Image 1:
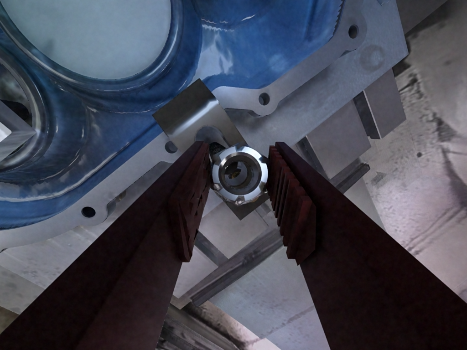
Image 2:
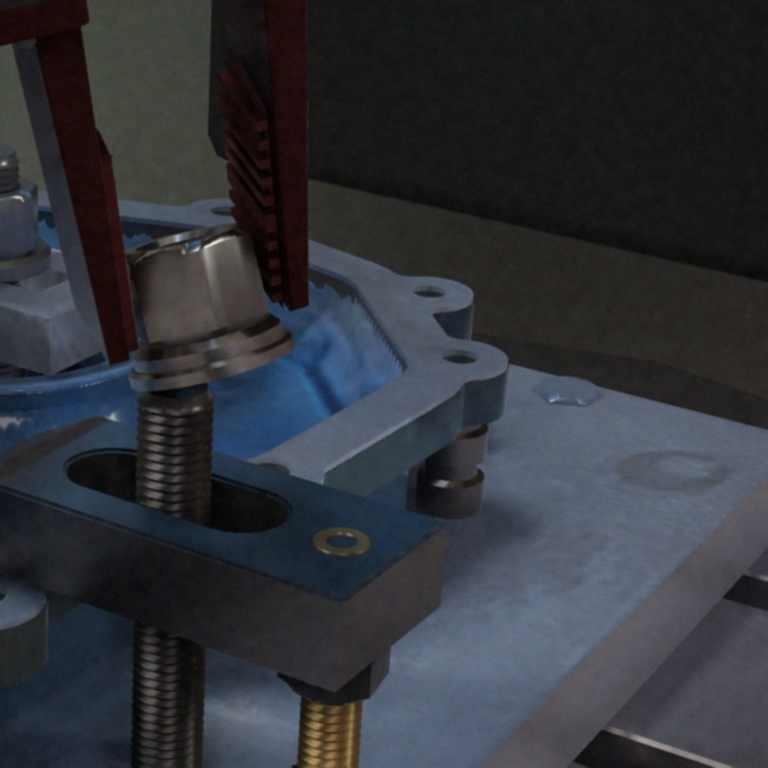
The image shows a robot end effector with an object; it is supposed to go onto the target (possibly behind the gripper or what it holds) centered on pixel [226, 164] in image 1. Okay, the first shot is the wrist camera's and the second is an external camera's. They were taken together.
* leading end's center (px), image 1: (238, 175)
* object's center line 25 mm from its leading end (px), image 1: (240, 173)
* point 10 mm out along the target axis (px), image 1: (229, 167)
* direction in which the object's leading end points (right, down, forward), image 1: [0.00, 0.03, 1.00]
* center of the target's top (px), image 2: (175, 385)
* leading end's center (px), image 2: (213, 365)
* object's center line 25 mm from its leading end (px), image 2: (180, 238)
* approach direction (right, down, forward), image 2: [-0.06, 0.92, 0.38]
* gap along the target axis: 6 mm
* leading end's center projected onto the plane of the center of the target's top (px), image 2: (212, 393)
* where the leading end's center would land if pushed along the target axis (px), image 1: (236, 172)
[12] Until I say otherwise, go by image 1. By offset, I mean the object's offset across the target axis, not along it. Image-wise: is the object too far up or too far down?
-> Too far down
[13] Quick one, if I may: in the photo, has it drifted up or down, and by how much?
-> Down, 5 mm
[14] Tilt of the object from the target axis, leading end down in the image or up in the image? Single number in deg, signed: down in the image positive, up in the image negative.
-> 17
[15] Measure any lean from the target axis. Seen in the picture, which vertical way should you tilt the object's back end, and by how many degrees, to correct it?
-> Down, 17°
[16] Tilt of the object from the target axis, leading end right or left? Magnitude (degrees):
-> right, 11°
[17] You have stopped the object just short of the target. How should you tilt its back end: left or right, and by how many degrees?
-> Right, 11°
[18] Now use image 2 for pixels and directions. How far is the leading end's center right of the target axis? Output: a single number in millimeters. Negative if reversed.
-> 7
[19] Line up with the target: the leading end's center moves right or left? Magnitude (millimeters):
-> left, 7 mm
